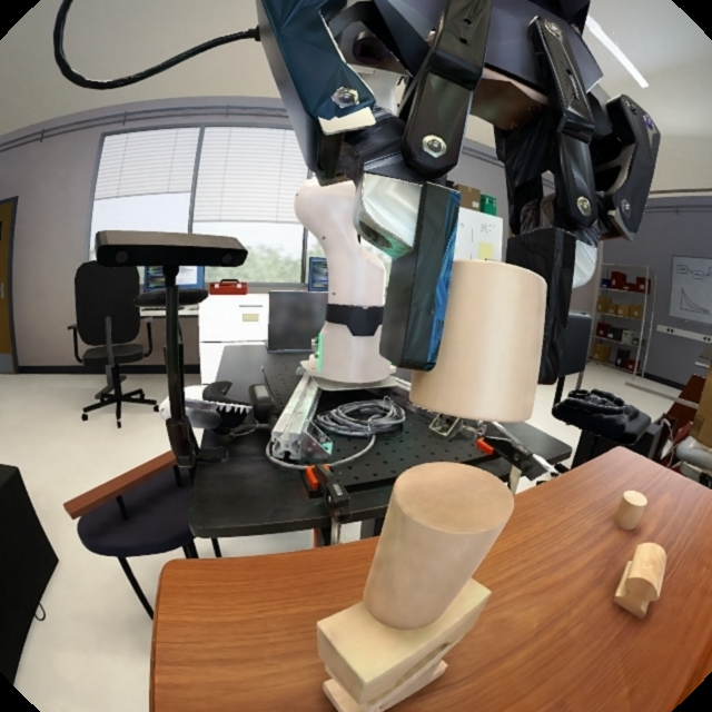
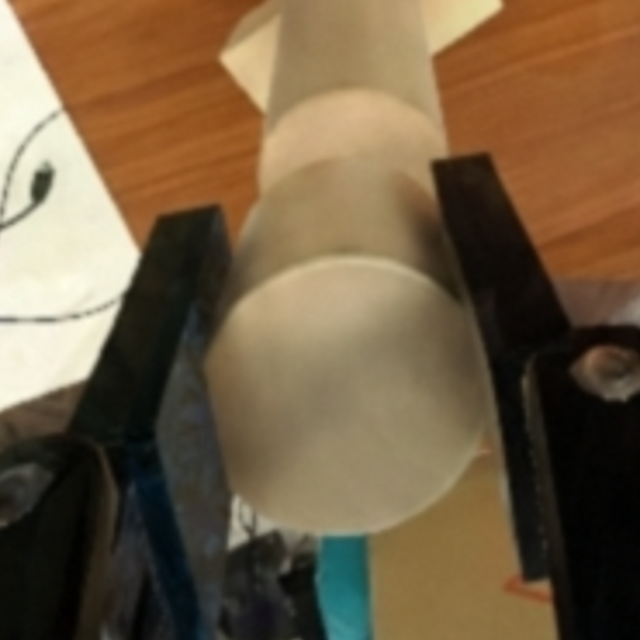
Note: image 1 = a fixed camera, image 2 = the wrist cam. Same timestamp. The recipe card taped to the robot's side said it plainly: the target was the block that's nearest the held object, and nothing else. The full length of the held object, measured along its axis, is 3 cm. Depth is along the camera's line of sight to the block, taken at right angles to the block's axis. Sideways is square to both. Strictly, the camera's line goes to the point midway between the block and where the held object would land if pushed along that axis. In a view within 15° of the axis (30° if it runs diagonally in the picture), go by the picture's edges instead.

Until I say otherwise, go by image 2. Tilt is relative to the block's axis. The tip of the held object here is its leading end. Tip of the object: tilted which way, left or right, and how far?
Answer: 2.7° to the left

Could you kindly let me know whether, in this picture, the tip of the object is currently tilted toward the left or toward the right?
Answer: The tip is tilted toward the left.

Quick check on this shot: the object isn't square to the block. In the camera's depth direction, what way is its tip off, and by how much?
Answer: Away from the camera, 10.4°

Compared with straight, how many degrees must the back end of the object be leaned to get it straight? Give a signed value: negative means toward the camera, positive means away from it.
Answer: +10.4°

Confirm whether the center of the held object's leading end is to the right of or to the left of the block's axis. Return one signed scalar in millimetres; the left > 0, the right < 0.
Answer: 0.1
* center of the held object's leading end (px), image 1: (470, 408)
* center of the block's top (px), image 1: (455, 491)
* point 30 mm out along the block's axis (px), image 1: (476, 376)
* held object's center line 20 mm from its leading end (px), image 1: (482, 320)
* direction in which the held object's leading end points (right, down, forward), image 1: [-0.12, 0.99, 0.04]
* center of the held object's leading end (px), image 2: (344, 260)
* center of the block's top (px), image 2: (354, 179)
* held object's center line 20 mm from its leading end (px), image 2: (345, 342)
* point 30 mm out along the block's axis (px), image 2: (341, 302)
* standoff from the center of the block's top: 22.3 mm
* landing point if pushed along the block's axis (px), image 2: (353, 176)
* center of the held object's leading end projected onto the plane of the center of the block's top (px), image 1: (454, 489)
